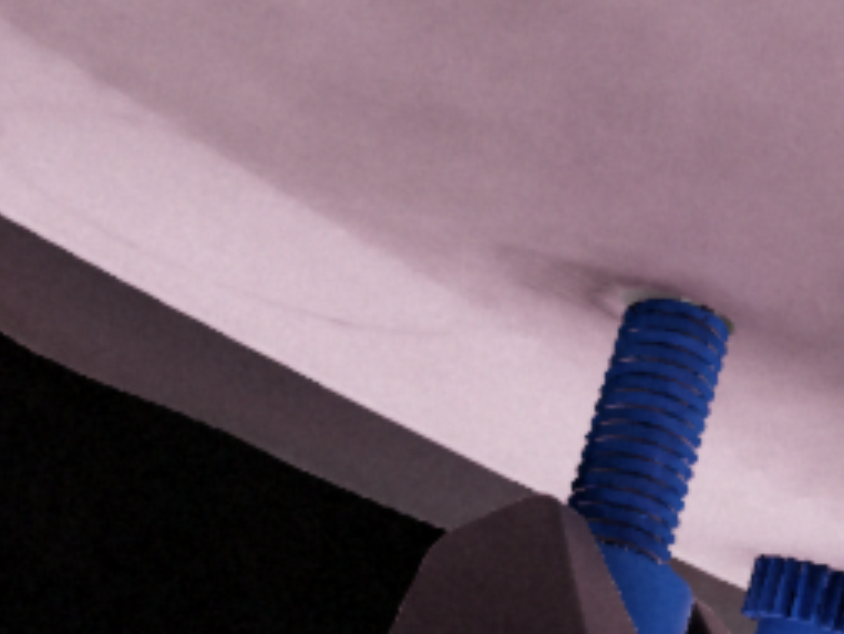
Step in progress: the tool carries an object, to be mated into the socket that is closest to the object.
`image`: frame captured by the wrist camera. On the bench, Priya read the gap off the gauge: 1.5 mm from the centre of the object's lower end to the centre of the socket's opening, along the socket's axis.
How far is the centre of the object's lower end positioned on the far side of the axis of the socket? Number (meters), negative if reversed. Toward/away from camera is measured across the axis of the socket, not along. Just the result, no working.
-0.0026
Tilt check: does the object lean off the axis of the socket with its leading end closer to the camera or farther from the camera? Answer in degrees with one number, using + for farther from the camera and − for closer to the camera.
11
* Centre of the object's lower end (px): [677, 325]
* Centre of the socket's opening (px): [676, 314]
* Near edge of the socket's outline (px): [681, 298]
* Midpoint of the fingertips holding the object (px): [596, 571]
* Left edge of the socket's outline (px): [619, 297]
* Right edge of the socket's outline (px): [733, 331]
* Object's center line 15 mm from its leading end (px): [624, 506]
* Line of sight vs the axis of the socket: 74 degrees
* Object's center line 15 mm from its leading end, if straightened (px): [621, 516]
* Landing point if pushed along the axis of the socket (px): [682, 306]
